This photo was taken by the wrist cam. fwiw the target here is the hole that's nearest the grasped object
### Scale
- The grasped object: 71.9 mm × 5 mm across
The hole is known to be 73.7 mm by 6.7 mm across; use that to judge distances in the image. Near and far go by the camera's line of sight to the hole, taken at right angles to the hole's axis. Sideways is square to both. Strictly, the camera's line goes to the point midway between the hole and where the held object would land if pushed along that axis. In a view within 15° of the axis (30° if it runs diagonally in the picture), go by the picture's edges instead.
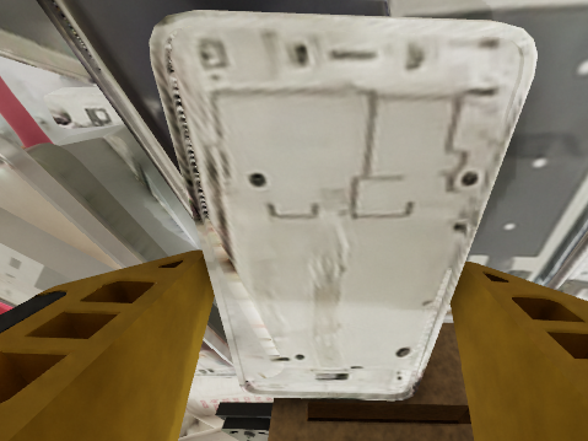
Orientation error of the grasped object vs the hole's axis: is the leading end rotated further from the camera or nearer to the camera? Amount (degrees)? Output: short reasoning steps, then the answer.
If it were straight, the grasped object would be seen about 17° from end-on
It's seen about 23° from end-on
Its tail end leans 23 - 17 = 6° further from the camera, so its leading end points nearer to the camera
Answer: Nearer, 6°
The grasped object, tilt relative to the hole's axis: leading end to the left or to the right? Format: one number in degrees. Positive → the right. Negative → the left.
2
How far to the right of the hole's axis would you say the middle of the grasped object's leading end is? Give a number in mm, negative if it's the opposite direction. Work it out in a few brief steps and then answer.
Leading end at (328, 392), hole at (390, 412)
Gap along the axis ≈ 8.7 mm
Pushed straight in, it lands at (327, 399)
Its miss has a component of 65.5 px to the left
Scale that way ≈ 2.39 px/mm
Offset = 65.5 / 2.39 = 27.4 mm
Answer: -27.4
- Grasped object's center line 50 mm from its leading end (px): (331, 322)
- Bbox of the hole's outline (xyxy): [305, 401, 477, 424]
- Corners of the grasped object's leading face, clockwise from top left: (254, 383), (402, 387), (404, 401), (251, 396)
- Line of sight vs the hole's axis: 18°
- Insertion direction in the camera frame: [-0.04, 0.80, 0.60]
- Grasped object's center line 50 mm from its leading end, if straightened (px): (331, 336)
